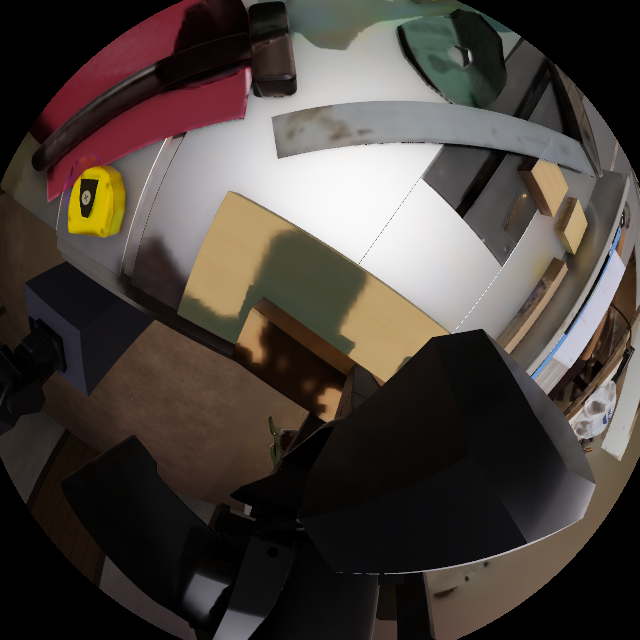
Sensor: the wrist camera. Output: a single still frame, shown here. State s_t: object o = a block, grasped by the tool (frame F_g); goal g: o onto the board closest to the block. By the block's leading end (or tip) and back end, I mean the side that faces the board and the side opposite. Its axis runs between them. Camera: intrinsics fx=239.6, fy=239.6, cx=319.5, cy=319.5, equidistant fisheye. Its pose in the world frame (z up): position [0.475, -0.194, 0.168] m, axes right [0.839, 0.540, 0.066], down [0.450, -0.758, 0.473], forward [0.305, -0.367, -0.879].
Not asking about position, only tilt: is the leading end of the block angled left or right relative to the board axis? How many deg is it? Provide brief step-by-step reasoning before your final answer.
Leading end at (311,362)
10 mm back along its center line: (306,371)
If it were straight, that would be at (312,372)
The difference has a component of 5.7 px left
At about 1.68 px/mm, that's 5.7 / 1.68 = 3.4 mm
Its back end leans asin(3.4 / 10) = 20° that way, so its leading end points right
Final answer: right, 20°

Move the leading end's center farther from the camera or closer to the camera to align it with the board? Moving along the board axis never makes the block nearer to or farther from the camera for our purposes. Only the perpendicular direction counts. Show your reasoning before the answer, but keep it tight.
Leading end at (311,362), board at (345,336)
Gap along the axis ≈ 33.7 mm
Pushed straight on, it lands at (310,334)
Its miss has a component of 8.9 px closer to the camera
Scale that way ≈ 1.13 px/mm
Offset = 8.9 / 1.13 = 7.9 mm
Final answer: farther

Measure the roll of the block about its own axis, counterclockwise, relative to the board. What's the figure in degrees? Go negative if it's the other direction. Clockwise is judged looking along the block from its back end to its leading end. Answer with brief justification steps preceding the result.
Across its leading end, its midline runs from (252,321) to (369,399)
Matched to the board, that would run from (253,318) to (368,401)
So it's rolled about 2° counterclockwise
Final answer: 2

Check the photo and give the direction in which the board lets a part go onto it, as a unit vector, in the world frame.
[0.00, 0.00, -1.00]

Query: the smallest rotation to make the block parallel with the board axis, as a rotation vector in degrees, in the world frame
[-9, 18, 0]

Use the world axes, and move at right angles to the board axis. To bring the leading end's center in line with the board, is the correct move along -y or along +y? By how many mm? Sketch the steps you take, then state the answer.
Move right ≈ 25.5 mm, along [0.74, 0.67, 0.00]
Move farther from the camera ≈ 7.9 mm, along [0.67, -0.74, 0.00]
y: 25.5 × 0.67 + 7.9 × -0.74 = 11.2 mm
Final answer: +y, 11.2 mm

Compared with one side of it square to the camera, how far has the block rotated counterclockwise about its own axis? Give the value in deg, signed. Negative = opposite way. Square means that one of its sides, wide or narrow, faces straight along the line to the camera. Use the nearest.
-7

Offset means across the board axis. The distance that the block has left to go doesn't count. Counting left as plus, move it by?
-25.5 mm

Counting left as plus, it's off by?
25.5 mm

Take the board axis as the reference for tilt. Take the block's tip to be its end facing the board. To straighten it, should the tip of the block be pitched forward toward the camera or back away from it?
The tip should be pitched forward toward the camera.

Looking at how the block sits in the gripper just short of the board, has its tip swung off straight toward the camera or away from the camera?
Its tip has swung 6° away from the camera.

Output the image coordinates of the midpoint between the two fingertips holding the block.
(338,393)

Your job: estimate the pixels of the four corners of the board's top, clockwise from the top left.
(227,189), (472,350), (406,416), (176,314)

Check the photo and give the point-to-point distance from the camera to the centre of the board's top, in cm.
18.2 cm

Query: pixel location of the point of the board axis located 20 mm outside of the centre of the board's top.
(349,352)

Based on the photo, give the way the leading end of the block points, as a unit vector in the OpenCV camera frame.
[0.28, -0.42, 0.86]
